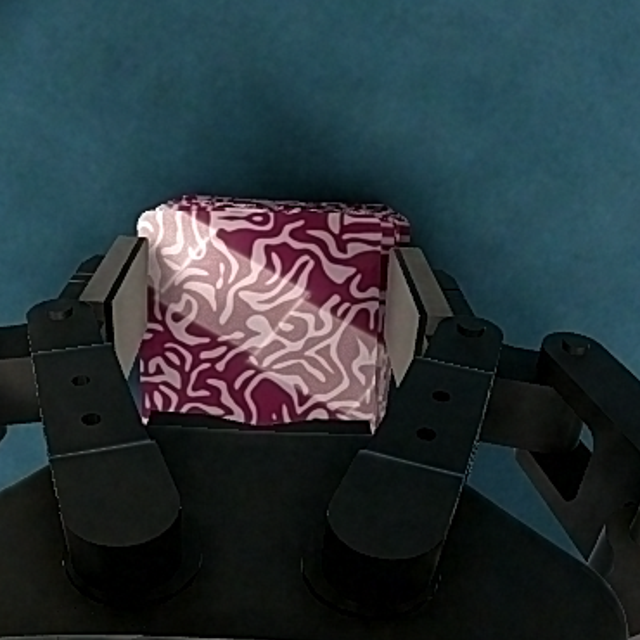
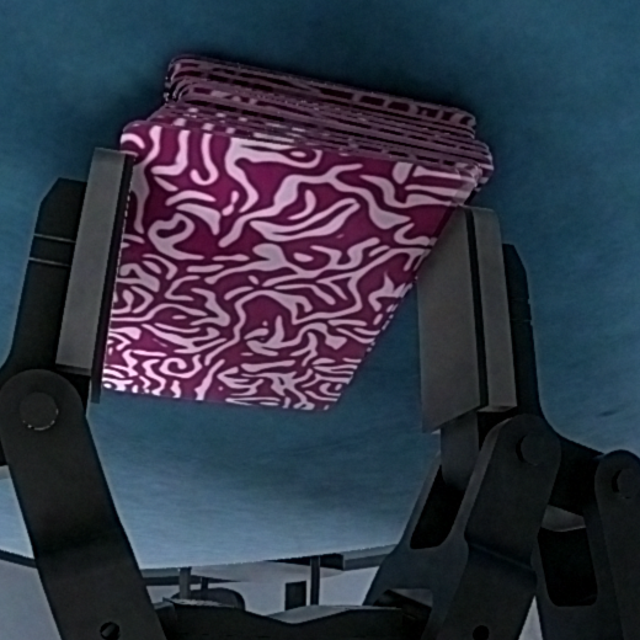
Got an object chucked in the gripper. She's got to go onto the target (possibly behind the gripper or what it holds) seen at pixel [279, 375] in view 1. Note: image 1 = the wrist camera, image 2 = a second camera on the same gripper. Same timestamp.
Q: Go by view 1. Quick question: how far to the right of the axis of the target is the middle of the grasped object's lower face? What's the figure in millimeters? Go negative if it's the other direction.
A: -2.8
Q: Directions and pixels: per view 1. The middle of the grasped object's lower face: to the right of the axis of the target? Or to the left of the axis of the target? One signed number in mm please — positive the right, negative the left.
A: -2.8
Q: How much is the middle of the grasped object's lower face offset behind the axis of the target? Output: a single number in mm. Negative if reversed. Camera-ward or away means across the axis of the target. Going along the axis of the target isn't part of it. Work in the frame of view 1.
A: -0.6
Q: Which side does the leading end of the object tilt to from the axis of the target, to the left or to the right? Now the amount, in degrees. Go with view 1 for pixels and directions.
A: 1° left
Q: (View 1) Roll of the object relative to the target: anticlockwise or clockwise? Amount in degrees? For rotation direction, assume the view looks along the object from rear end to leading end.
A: 1° anticlockwise
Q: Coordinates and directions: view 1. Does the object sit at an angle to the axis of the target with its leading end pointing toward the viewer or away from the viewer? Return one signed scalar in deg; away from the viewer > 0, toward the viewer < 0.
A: 7
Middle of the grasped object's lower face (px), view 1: [267, 383]
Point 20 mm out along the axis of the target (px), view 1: [278, 412]
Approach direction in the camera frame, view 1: [0.04, -0.20, 0.98]
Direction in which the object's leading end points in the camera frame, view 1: [0.02, -0.09, 1.00]
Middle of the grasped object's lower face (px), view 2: [264, 287]
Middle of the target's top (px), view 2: [277, 264]
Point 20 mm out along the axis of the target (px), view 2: [275, 351]
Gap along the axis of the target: 6.3 mm
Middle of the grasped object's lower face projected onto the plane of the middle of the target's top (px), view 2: [264, 260]
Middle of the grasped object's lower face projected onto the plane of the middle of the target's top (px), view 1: [268, 372]
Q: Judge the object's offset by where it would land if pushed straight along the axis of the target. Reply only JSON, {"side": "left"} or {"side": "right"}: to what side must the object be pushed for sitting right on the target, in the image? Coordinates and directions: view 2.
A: {"side": "right"}
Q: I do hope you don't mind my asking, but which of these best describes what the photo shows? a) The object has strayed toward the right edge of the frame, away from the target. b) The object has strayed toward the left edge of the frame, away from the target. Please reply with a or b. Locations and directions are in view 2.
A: b
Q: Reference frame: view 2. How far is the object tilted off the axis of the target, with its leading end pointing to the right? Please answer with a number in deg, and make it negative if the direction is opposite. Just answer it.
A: -2
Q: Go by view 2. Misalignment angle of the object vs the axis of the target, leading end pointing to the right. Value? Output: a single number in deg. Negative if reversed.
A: -2
